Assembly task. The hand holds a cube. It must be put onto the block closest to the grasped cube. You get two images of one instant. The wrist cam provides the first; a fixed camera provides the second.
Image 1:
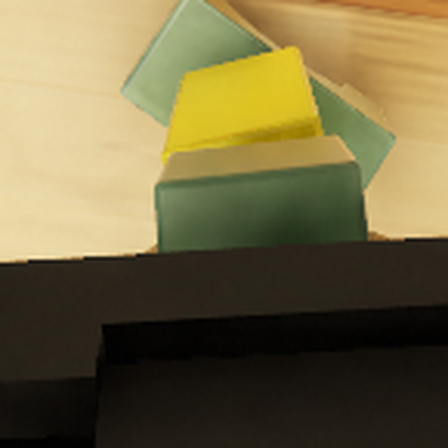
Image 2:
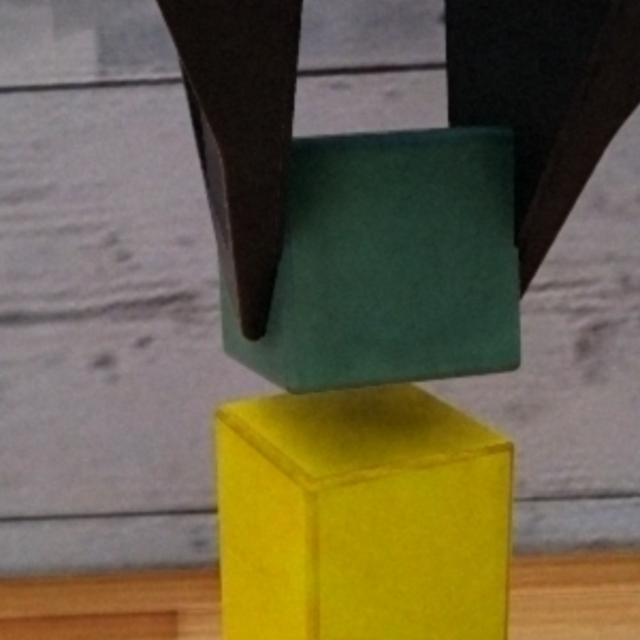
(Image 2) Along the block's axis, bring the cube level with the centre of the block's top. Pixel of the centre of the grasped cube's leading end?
[363, 420]
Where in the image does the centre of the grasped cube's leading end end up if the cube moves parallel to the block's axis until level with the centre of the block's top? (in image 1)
[262, 220]
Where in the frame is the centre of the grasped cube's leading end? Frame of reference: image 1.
[263, 238]
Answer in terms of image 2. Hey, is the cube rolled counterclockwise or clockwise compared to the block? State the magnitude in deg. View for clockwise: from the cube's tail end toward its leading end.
8 degrees clockwise
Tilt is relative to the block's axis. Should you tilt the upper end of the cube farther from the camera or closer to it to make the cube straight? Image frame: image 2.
closer
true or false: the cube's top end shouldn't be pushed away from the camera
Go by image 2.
true
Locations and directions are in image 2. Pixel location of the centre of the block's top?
[356, 420]
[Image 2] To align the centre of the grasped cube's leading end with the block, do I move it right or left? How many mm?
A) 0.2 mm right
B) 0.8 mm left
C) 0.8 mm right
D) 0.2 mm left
B
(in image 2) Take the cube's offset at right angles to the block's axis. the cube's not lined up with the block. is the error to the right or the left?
to the right
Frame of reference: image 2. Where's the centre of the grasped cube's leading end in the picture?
[362, 364]
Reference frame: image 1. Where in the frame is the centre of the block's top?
[257, 218]
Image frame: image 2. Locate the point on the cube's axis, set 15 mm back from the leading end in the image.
[357, 247]
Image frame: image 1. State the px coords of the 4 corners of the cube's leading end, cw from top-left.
[167, 151], [339, 133], [363, 330], [181, 350]
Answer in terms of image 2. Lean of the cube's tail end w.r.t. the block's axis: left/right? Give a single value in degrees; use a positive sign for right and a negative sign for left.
-2
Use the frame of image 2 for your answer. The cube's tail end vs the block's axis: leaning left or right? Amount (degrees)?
2 degrees left
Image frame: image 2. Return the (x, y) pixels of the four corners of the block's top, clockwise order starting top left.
[211, 403], [395, 369], [518, 439], [308, 483]
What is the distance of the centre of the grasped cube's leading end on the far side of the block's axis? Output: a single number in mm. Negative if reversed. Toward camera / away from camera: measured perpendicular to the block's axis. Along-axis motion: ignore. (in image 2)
-0.1
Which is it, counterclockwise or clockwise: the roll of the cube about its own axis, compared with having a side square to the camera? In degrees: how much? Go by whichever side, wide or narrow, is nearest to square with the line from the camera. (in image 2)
21 degrees counterclockwise
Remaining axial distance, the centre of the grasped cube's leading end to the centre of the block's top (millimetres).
7.7 mm
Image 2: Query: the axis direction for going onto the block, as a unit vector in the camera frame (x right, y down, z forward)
[0.05, 0.96, 0.28]
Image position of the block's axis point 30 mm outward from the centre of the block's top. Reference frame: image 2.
[355, 191]
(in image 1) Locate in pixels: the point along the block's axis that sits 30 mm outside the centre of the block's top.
[260, 301]
